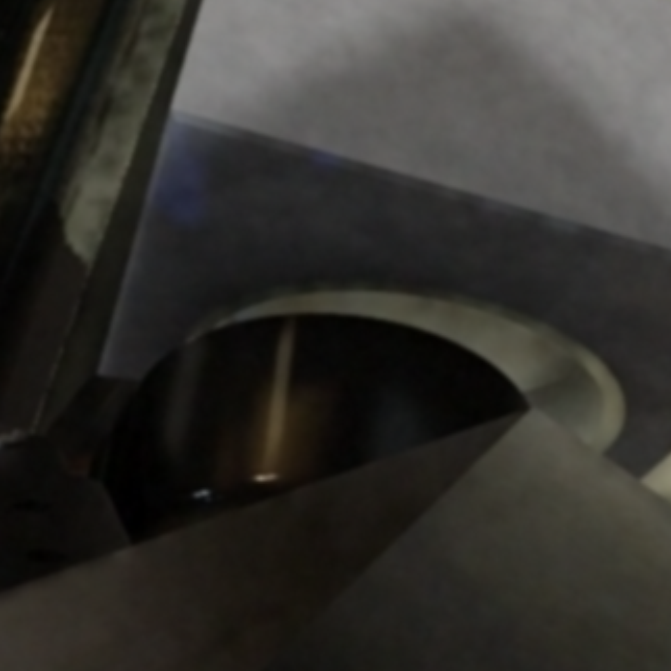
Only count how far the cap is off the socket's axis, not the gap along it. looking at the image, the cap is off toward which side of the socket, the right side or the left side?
the left side
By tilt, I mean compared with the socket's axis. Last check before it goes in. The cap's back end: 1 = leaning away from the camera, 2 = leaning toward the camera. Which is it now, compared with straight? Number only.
2
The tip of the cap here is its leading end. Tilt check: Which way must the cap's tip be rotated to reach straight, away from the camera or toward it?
The tip must be rotated 8° toward the camera.
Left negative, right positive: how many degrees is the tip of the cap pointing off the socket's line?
-4°
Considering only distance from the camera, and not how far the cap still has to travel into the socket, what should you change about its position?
Move it farther from the camera
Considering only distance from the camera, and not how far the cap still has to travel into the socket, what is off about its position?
It is too close to the camera
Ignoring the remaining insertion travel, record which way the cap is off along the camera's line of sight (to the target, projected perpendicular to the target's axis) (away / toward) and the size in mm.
Toward, 7.0 mm
